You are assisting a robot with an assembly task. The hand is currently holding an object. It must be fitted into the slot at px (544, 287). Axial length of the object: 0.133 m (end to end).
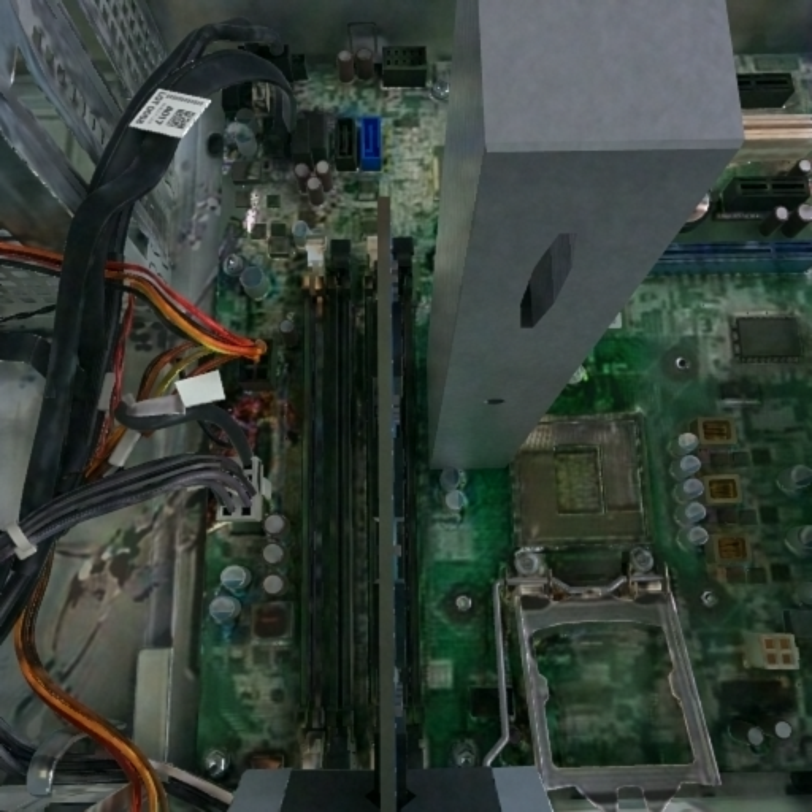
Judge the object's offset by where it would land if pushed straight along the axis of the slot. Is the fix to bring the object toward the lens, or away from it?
Away from the lens, 15.7 mm.
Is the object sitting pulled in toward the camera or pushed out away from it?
Pulled in toward the camera, 15.7 mm.
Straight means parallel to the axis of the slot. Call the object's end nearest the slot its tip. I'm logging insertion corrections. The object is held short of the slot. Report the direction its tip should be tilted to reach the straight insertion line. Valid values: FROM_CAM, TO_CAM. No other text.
FROM_CAM
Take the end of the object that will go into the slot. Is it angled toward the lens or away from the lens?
Toward the lens
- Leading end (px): (387, 253)
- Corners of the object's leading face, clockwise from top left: (377, 196), (390, 196), (394, 294), (385, 294)
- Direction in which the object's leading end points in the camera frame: [-0.01, -0.98, 0.18]
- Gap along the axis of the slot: 1.1 mm
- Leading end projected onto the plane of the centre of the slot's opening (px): (387, 244)
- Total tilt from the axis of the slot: 4°
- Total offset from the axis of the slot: 25.2 mm
